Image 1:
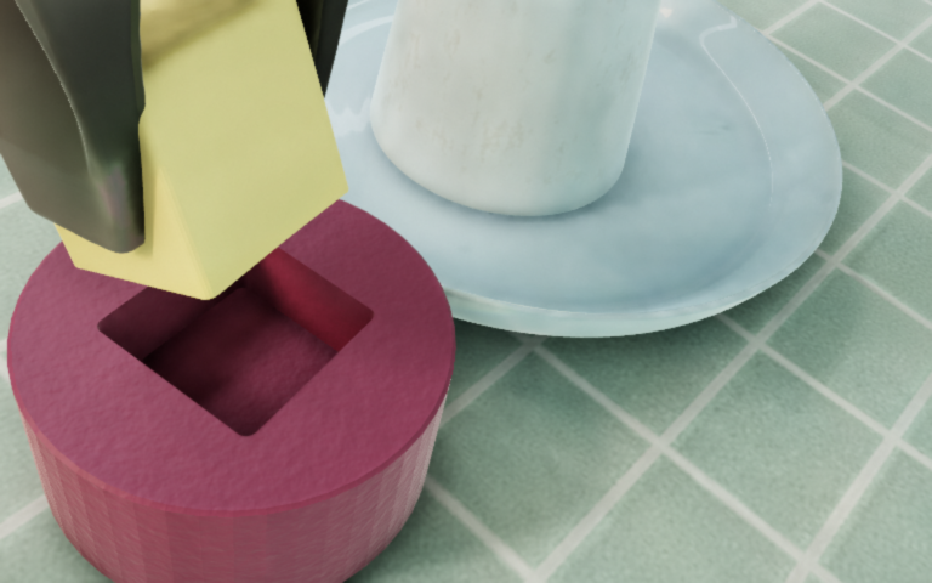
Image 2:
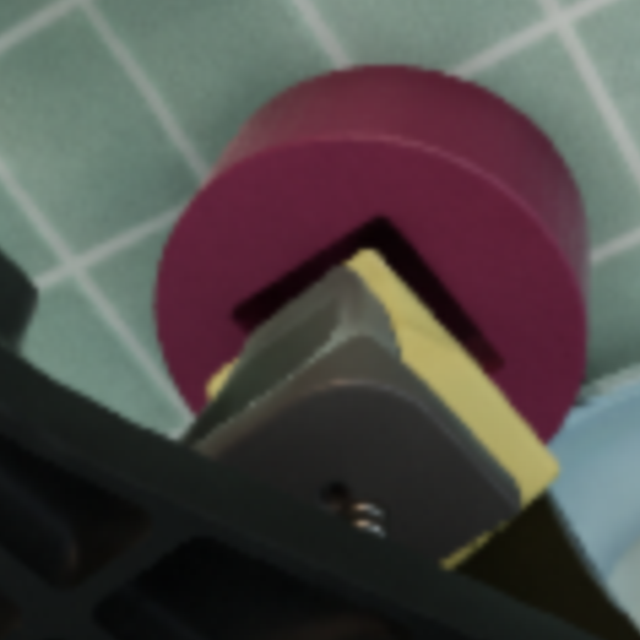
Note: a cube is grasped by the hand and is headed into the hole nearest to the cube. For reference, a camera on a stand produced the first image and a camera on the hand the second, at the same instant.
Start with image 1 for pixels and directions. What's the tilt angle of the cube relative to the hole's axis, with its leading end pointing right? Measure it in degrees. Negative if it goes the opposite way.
18
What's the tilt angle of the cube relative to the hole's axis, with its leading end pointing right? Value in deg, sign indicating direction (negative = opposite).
18
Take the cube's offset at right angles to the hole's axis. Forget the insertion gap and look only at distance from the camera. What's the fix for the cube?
Move it toward the camera.
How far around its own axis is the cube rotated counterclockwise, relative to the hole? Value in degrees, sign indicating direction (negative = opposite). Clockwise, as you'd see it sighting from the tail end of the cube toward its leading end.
1
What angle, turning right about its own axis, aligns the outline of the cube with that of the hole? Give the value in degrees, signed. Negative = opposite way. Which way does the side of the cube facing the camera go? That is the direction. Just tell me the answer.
-1
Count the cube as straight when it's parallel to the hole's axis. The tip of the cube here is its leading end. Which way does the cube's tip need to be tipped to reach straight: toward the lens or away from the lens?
Away from the lens, by 18°.
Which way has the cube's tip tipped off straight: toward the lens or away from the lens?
Toward the lens, by 18°.
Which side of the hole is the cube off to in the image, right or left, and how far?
Left, 4.4 mm
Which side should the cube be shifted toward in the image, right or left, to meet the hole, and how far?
Right, 4.4 mm
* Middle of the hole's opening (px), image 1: (243, 320)
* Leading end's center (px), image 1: (215, 226)
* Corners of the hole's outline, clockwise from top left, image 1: (91, 325), (240, 222), (383, 316), (246, 440)
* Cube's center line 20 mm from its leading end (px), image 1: (171, 114)
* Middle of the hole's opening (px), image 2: (366, 338)
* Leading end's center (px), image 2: (355, 389)
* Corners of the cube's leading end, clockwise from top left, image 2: (204, 386), (369, 243), (498, 392), (342, 529)
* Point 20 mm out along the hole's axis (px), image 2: (347, 401)
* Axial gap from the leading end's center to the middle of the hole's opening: 22.7 mm
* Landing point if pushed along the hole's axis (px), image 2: (376, 318)
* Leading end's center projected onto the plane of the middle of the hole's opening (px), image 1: (218, 315)
